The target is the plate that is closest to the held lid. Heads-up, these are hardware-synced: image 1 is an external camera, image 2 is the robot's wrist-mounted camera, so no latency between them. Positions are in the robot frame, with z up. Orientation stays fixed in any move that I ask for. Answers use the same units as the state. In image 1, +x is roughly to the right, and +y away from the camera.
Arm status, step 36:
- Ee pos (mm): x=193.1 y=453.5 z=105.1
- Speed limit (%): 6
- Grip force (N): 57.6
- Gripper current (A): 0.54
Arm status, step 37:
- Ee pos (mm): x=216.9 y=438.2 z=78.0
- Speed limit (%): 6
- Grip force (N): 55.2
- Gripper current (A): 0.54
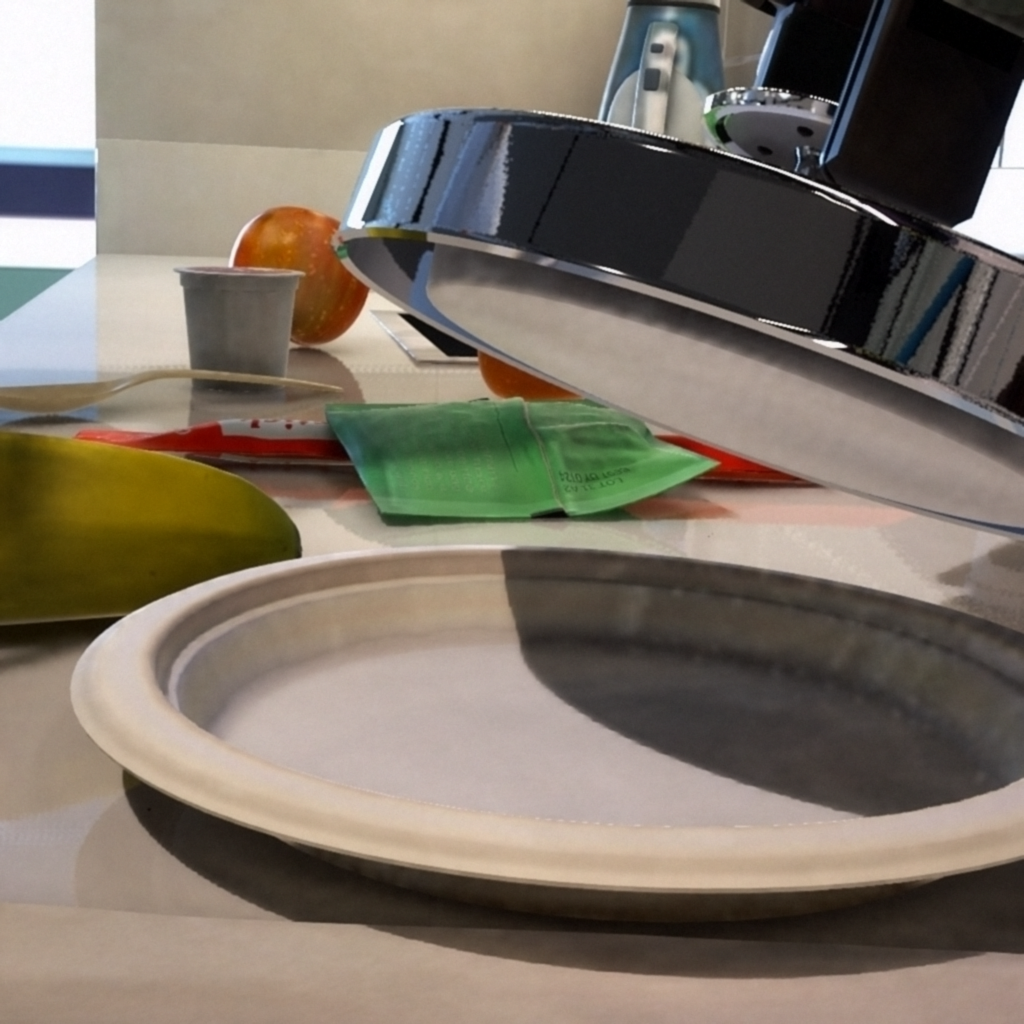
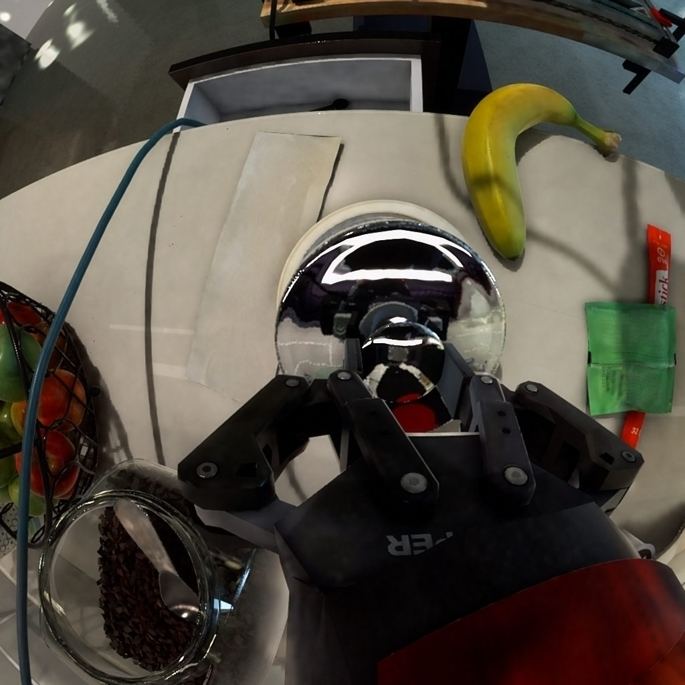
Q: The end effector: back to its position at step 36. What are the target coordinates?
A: x=193.1 y=453.5 z=105.1

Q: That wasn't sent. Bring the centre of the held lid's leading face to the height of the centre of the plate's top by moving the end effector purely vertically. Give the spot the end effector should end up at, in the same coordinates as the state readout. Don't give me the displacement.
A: x=216.9 y=438.2 z=43.3
